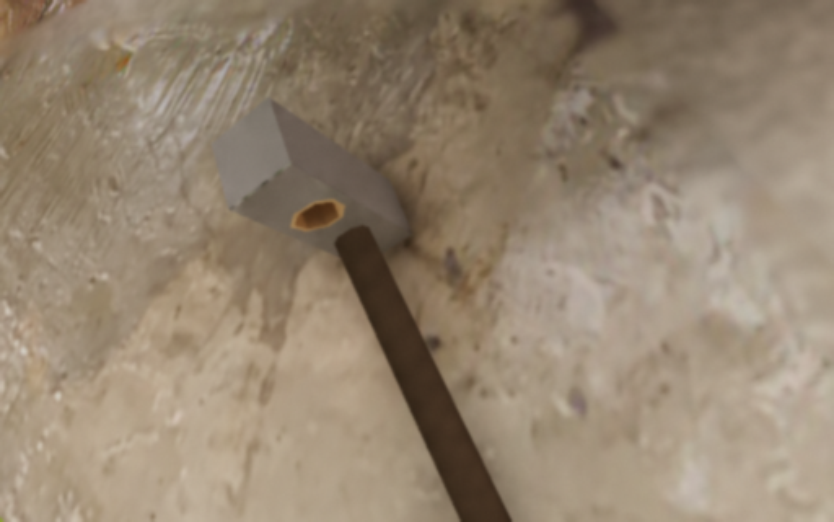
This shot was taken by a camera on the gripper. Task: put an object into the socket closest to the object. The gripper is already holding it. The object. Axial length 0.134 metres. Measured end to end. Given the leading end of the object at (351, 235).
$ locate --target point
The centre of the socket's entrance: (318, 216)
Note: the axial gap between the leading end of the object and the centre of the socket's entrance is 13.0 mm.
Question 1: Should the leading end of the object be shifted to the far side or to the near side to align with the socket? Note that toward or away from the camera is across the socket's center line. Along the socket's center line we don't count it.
Far side

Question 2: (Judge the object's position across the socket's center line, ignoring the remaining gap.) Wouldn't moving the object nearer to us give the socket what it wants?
No

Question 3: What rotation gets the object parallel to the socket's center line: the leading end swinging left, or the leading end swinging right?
Right

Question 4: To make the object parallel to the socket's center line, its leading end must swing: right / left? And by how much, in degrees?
4.6 deg right

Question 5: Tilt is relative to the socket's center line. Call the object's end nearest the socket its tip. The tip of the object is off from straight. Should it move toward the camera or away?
away

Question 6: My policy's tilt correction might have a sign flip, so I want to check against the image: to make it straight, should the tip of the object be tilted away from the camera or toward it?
The tip should be tilted away from the camera.
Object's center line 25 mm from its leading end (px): (385, 306)
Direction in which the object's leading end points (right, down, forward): [-0.43, -0.85, 0.31]
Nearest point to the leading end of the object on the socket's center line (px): (329, 249)
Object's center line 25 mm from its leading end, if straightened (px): (377, 305)
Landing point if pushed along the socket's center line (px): (339, 202)
